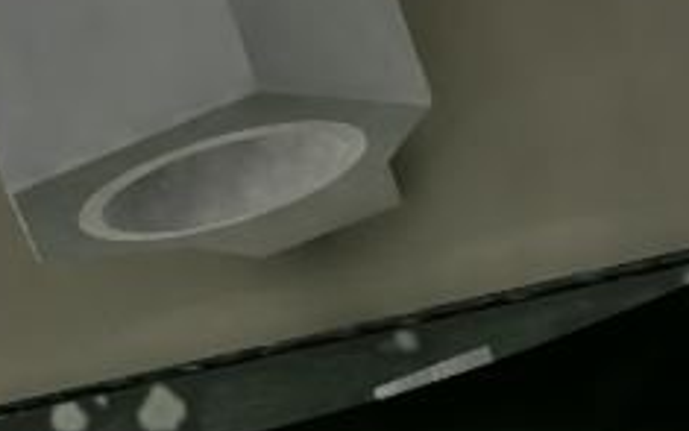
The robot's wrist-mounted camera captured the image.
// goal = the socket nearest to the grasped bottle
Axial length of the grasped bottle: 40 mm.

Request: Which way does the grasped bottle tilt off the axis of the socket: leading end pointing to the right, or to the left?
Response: Left

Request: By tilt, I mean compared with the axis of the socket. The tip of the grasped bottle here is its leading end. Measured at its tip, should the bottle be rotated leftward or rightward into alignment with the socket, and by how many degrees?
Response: Rightward, 2°
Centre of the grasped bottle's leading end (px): (430, 368)
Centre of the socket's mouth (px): (228, 186)
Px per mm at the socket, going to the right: 10.5
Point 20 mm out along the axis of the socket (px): (294, 382)
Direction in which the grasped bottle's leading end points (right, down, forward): [-0.36, -0.93, 0.08]

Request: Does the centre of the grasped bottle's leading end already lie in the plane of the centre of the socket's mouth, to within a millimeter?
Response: No
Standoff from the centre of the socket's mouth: 23.0 mm
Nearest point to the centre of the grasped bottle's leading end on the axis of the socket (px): (304, 412)
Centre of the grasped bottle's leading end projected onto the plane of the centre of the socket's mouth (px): (354, 149)
